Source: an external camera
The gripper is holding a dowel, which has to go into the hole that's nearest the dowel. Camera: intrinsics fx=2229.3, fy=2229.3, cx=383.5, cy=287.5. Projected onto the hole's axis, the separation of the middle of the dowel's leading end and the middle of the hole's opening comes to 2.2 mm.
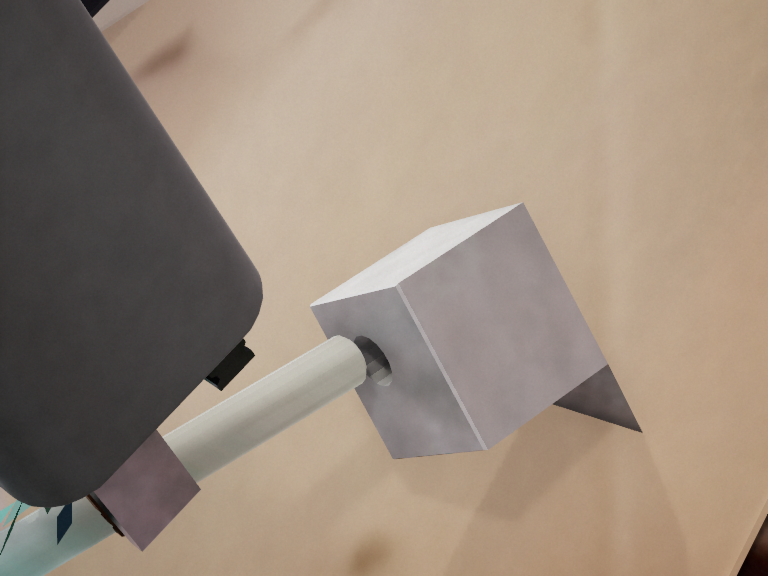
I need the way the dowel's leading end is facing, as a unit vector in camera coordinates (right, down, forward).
[0.75, -0.43, 0.50]

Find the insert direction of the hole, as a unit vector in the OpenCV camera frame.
[0.74, -0.48, 0.48]

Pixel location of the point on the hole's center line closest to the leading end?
[364, 366]

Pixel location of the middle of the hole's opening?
[372, 361]

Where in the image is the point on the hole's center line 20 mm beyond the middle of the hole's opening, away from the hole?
[294, 413]

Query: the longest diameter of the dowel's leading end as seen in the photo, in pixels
55 px

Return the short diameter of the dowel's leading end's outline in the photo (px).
26 px

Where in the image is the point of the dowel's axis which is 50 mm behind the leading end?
[145, 480]

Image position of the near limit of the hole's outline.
[384, 353]

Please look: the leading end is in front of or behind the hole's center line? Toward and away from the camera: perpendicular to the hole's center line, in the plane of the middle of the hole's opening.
behind

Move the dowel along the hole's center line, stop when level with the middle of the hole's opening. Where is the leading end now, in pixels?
[360, 351]

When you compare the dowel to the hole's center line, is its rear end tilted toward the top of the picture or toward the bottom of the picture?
up

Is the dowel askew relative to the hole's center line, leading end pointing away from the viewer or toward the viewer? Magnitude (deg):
away, 2°

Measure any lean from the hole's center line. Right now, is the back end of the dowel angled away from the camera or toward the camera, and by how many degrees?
Toward the camera, 2 degrees

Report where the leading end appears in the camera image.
[351, 357]
